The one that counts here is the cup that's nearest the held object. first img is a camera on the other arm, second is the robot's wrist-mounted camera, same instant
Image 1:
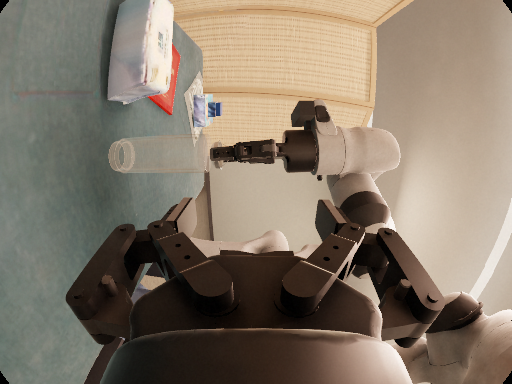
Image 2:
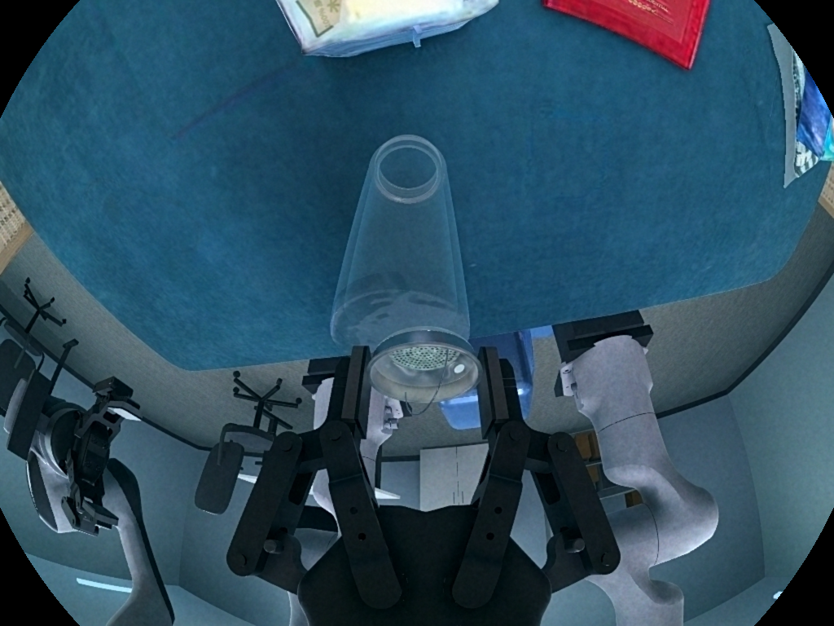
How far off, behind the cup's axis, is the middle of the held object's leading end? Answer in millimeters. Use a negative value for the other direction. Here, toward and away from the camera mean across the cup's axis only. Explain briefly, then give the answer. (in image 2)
Image 2: leading end at (424, 350), cup at (399, 337)
Image 1: leading end at (212, 155), cup at (208, 153)
Let g be the gap along the axis, d the offset away from image 2's camera, and s the offset to the right in image 2
s ≈ 11.6 mm
In image 2 it looks 5.4 mm out along the axis: 0.83 g + 0.56 d - 0.03 s = 5.4
In image 1 it looks 4.1 mm across the axis (down is positive): 0.99 d + 0.11 s = 4.1
Solving: g = 5.0 mm, d = 2.9 mm
So: 2.9
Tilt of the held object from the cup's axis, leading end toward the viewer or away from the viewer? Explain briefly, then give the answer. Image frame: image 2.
If it were straight, the held object would be seen about 58° from end-on
It's seen about 55° from end-on
Its back end leans 58 - 55 = 3° toward the viewer, so its leading end points away from the viewer
So: away
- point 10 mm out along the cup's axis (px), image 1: (213, 153)
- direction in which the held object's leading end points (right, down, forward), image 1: [-1.00, 0.03, 0.01]
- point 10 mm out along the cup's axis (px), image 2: (398, 355)
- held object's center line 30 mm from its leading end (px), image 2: (424, 408)
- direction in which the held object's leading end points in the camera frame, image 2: [0.00, -0.75, 0.67]
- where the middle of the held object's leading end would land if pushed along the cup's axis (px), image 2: (423, 341)
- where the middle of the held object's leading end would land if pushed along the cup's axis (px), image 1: (209, 155)
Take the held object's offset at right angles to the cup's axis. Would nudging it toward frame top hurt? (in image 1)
No
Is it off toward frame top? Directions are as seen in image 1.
No
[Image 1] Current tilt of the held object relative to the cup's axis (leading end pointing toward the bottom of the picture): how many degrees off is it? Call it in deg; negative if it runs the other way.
3
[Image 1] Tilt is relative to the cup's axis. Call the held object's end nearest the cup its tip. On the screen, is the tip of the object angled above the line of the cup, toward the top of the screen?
No
